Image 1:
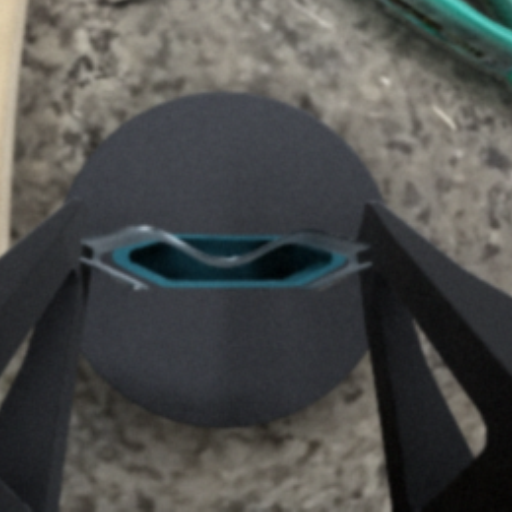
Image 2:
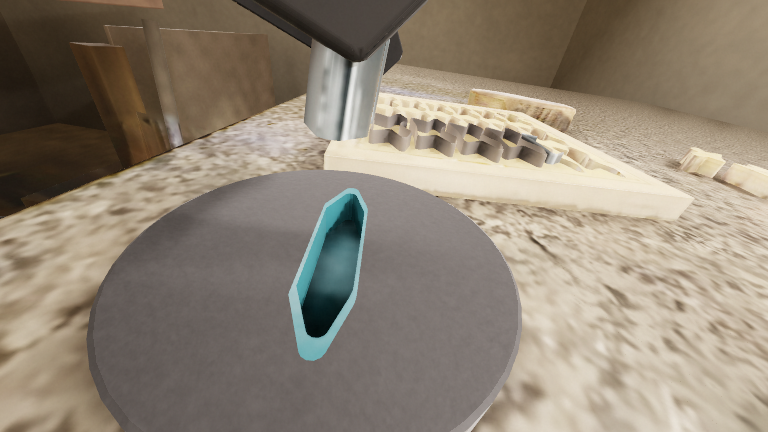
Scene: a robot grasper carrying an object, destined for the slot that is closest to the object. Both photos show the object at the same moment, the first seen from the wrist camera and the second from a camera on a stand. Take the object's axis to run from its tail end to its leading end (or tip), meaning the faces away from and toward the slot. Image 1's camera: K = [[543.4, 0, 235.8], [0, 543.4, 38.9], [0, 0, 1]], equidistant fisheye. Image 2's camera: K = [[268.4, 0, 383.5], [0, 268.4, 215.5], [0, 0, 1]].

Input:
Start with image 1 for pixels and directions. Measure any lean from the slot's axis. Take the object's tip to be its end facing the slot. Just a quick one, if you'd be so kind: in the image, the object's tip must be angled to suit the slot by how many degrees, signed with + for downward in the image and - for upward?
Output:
-5°
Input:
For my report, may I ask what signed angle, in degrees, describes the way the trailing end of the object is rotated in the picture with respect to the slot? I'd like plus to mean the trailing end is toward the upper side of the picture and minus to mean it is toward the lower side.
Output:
+5°
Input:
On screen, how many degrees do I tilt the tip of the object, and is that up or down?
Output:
5°, up
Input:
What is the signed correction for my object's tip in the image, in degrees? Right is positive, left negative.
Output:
-9°
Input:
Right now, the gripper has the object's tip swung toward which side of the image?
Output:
Right
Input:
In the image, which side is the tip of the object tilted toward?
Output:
Right
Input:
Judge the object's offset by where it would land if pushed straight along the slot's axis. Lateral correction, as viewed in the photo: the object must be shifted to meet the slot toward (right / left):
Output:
Right
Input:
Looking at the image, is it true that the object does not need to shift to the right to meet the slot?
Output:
No
